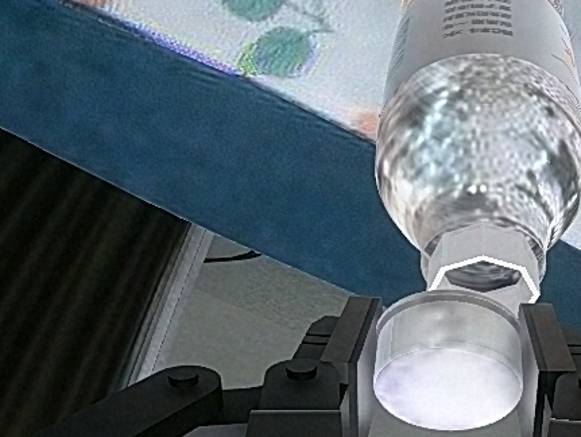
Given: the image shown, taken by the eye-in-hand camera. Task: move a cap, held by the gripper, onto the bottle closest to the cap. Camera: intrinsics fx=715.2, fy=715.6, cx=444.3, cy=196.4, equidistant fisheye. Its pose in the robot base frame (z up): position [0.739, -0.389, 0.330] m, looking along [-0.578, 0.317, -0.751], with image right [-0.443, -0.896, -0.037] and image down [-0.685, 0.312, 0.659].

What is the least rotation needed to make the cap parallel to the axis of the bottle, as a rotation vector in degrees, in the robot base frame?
[-1, -1, 0]
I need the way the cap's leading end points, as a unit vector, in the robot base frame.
[-0.03, 0.02, -1.00]
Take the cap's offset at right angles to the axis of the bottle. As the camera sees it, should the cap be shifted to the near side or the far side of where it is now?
the far side
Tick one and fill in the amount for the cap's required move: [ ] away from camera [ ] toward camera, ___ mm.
Away from camera, 3.1 mm
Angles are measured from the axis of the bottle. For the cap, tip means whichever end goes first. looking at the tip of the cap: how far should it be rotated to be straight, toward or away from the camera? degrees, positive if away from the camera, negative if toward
-2°
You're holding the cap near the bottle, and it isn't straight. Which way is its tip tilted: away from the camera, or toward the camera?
away
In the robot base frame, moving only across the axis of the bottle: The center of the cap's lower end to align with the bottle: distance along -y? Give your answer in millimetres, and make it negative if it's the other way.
5.1
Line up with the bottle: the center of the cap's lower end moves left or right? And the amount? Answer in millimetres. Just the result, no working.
Right, 7.2 mm
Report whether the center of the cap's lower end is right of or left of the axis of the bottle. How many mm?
Left, 7.2 mm
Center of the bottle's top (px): (483, 295)
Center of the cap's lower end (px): (449, 339)
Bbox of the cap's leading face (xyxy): [374, 288, 524, 382]
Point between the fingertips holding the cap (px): (448, 352)
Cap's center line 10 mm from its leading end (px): (448, 377)
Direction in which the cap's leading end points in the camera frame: [0.03, -0.64, 0.77]
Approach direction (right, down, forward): [0.04, -0.66, 0.75]
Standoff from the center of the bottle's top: 15.2 mm
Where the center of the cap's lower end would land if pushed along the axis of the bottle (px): (451, 285)
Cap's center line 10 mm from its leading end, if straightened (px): (447, 378)
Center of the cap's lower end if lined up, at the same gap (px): (483, 348)
